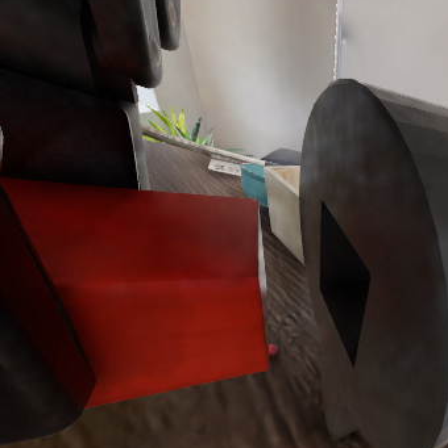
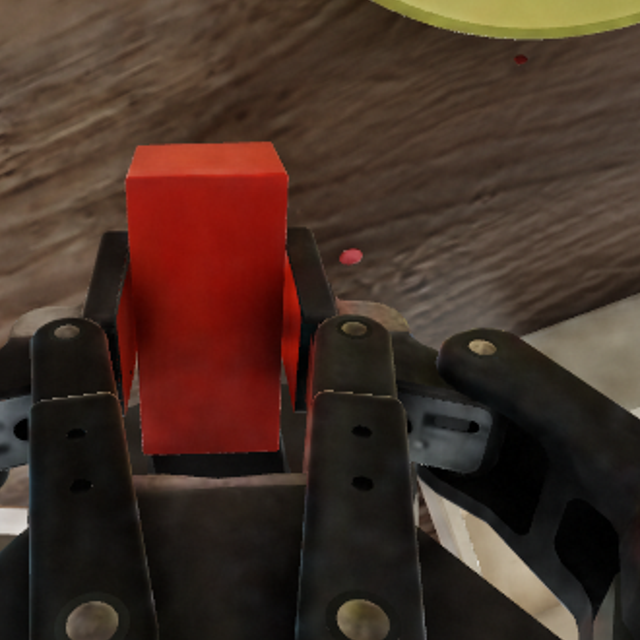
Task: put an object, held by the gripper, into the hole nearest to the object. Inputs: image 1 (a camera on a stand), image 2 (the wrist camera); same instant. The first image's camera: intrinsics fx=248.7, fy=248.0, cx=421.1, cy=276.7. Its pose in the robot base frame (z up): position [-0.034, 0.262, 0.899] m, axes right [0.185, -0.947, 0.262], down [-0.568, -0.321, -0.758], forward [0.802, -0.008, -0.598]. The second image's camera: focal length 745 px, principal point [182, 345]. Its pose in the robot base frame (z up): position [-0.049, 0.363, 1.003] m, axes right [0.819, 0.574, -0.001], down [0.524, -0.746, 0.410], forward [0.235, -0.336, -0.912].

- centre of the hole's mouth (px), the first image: [337, 284]
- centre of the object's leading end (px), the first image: [264, 283]
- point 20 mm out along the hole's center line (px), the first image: [253, 298]
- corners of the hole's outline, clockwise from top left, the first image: [321, 197], [371, 274], [354, 369], [319, 288]
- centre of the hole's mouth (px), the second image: [216, 471]
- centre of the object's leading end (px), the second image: [209, 418]
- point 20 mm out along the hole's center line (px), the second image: [205, 400]
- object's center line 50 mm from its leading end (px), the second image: [206, 206]
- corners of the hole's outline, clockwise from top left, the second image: [149, 442], [279, 425], [298, 506], [143, 525]
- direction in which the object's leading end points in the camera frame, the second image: [0.03, 0.90, 0.44]
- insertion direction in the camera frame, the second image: [0.15, 0.90, 0.41]
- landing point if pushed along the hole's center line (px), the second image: [219, 481]
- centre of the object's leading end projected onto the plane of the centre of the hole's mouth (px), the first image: [338, 272]

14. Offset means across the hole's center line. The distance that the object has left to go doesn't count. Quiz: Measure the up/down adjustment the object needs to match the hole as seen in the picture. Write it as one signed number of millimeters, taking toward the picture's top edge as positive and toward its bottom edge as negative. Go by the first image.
-3.2 mm

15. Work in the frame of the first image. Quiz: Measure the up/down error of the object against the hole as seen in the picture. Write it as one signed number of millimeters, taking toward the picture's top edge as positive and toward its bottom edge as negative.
+3.2 mm

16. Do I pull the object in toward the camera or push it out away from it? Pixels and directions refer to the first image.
Push it out away from the camera, 2.5 mm.

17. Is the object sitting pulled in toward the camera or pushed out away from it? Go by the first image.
Pulled in toward the camera, 2.5 mm.

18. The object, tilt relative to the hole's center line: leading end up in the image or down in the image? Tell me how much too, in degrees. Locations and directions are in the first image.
down, 6 degrees

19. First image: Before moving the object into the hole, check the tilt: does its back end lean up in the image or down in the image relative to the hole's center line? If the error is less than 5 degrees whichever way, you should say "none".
up

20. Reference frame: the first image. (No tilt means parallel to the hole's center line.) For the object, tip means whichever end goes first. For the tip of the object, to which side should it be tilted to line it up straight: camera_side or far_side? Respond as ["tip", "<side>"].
["tip", "far_side"]

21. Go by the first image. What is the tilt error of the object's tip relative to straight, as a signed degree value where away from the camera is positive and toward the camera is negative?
-4°
